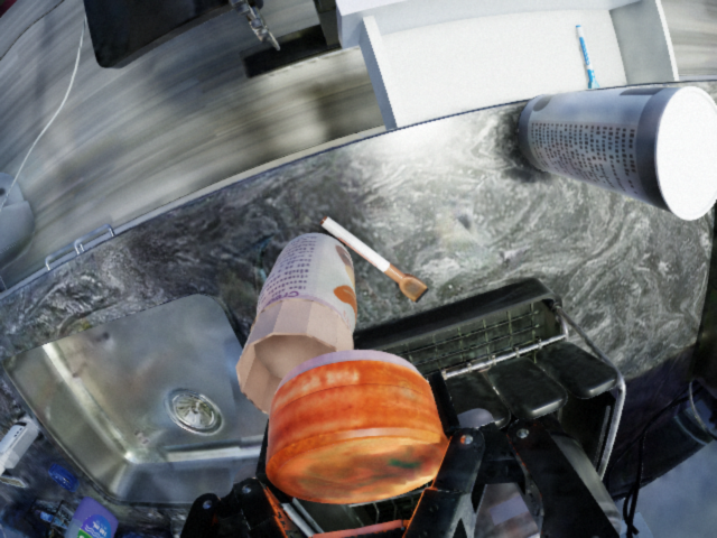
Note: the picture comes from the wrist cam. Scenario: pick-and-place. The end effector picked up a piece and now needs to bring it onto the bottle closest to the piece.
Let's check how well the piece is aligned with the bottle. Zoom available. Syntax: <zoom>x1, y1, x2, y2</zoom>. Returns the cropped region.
<zoom>160, 168, 530, 538</zoom>
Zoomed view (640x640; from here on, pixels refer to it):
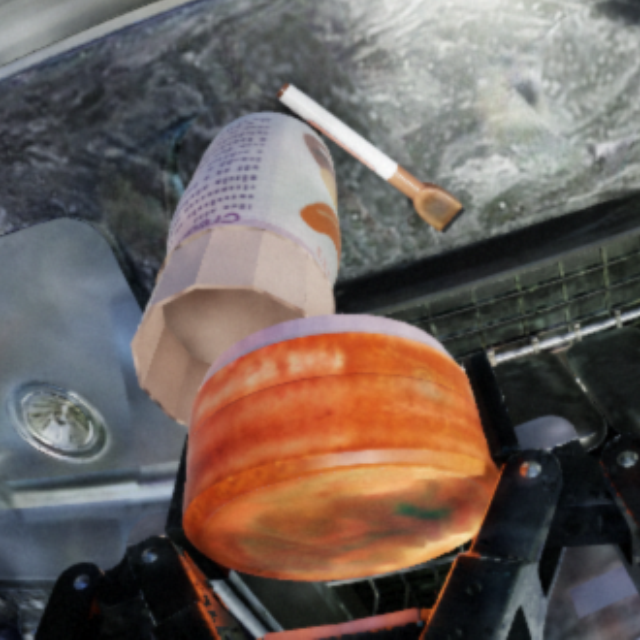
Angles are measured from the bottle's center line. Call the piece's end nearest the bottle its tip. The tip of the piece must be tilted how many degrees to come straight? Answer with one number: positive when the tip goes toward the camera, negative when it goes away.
-13.0°
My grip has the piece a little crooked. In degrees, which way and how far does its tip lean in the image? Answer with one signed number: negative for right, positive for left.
6.9°
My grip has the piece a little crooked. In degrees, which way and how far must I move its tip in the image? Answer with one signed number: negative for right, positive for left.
-6.9°
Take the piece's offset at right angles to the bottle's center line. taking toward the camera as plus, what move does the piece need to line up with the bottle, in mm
-19 mm
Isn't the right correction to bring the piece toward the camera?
No
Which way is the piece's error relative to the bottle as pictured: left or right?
Right
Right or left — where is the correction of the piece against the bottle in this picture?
Left
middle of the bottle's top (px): (231, 369)
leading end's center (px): (329, 398)
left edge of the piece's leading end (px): (198, 397)
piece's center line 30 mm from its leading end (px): (343, 502)
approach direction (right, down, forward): [-0.03, -0.37, 0.93]
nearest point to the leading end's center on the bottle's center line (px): (219, 436)
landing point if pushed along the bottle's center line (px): (328, 331)
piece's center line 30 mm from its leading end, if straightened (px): (331, 486)
